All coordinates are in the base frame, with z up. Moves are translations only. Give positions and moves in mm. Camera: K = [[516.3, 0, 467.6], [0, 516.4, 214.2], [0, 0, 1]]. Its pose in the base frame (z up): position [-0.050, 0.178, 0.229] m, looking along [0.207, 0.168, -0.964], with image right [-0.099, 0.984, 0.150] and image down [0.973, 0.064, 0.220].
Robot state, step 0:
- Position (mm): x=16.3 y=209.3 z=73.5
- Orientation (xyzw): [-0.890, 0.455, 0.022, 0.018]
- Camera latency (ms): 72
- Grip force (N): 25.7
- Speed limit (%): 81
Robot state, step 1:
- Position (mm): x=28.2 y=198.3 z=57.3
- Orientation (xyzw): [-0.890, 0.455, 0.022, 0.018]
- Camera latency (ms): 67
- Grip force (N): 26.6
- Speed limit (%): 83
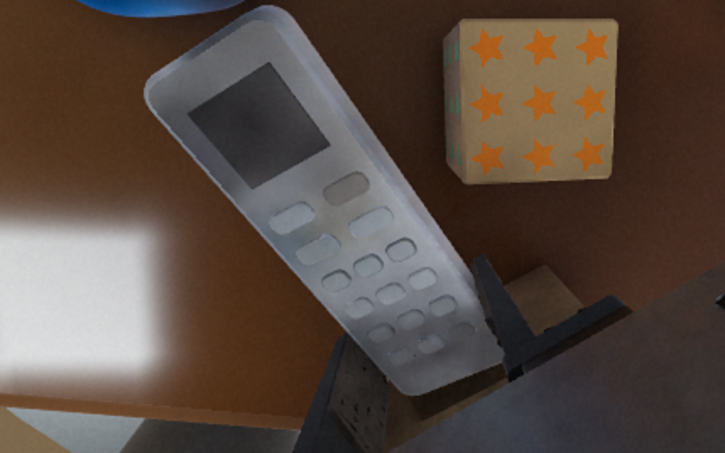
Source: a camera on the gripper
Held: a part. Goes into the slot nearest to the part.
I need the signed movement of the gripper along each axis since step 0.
x=11.9 y=-11.0 z=-16.2
